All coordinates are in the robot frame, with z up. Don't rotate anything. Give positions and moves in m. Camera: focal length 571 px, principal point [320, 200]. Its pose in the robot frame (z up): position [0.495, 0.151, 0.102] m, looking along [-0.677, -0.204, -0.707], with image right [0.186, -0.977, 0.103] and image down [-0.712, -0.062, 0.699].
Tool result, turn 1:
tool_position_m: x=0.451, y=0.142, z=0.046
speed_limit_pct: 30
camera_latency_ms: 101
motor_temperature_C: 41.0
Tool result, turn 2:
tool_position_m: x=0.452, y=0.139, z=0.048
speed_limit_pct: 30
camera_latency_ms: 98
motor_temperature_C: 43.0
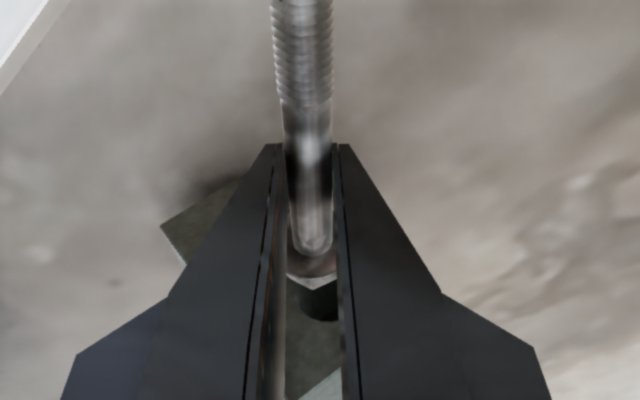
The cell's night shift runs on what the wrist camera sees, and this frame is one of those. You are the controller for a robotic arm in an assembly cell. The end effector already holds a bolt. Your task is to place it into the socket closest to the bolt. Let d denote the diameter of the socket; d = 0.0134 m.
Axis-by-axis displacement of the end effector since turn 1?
x=0.001, y=-0.003, z=0.002
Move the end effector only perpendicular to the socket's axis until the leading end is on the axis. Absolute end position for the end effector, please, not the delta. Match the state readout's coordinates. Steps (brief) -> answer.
Now at x=0.452, y=0.139, z=0.048
Move by x=0.000, y=-0.001, z=-0.009
x: 0.452 + 0.000 = 0.452
y: 0.139 - 0.001 = 0.138
z: 0.048 - 0.009 = 0.039
Answer: x=0.452, y=0.138, z=0.039
